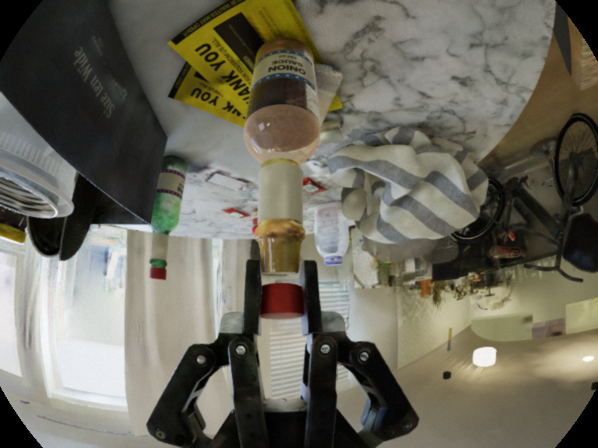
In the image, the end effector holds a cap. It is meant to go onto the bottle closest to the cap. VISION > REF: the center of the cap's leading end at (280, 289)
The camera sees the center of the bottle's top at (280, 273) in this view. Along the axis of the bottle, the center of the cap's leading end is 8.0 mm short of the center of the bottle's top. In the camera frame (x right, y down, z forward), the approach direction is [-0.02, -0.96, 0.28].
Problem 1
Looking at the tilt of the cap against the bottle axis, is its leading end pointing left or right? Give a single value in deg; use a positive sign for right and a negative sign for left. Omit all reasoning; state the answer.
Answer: 0
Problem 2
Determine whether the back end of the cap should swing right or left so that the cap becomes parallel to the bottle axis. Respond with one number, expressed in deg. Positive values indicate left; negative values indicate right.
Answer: 0
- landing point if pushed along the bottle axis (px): (280, 274)
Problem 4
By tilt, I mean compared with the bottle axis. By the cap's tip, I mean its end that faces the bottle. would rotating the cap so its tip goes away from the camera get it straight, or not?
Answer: no
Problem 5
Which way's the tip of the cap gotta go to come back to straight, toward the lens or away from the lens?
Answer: Toward
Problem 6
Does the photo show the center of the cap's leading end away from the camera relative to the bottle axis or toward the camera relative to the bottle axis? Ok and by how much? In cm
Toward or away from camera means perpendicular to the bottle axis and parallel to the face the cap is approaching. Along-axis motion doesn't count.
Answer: Can't tell exactly from this view: probably between 0.90 cm toward and 1.80 cm away. A closer look or another angle would help.
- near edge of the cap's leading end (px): (280, 282)
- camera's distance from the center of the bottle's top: 12.0 cm
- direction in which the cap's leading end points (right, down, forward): [-0.05, -0.85, 0.52]
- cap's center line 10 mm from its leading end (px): (280, 307)
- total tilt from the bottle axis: 15°
